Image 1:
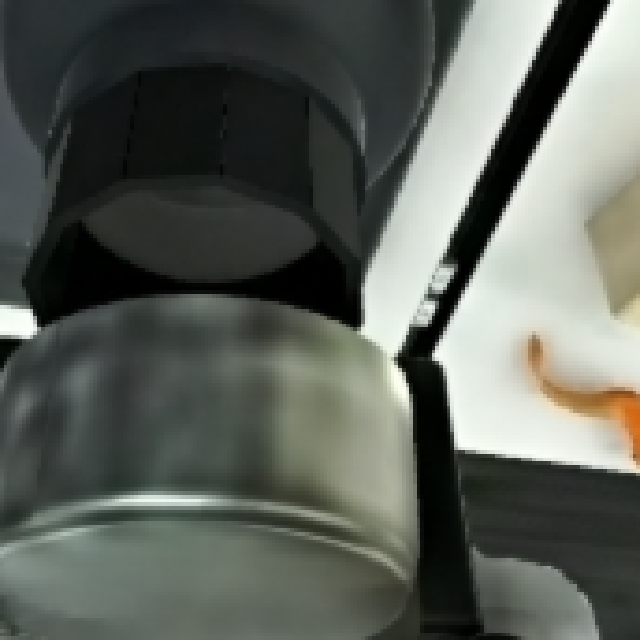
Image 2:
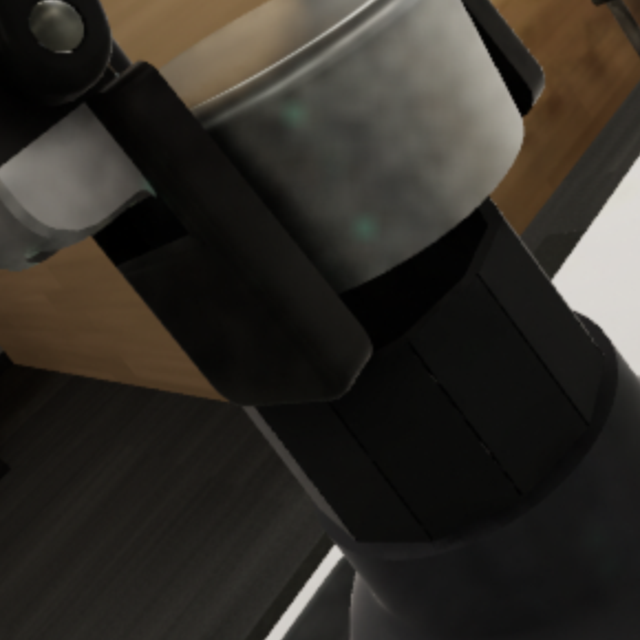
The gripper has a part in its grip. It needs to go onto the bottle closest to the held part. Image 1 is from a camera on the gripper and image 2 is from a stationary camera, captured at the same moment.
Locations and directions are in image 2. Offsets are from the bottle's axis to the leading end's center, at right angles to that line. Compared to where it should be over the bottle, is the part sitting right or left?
right
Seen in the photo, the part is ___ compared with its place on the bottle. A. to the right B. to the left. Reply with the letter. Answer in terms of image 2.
A
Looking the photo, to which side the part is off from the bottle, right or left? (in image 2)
Right
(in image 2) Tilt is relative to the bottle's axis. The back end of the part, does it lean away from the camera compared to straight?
No
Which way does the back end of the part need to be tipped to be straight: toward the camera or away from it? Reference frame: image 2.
The back end needs to be tipped away from the camera.
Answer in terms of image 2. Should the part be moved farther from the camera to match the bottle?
Yes
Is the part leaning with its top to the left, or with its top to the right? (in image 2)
Top to the right
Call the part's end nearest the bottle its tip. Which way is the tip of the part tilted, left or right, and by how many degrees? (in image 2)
Left, 6 degrees
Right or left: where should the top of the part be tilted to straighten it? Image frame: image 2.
left
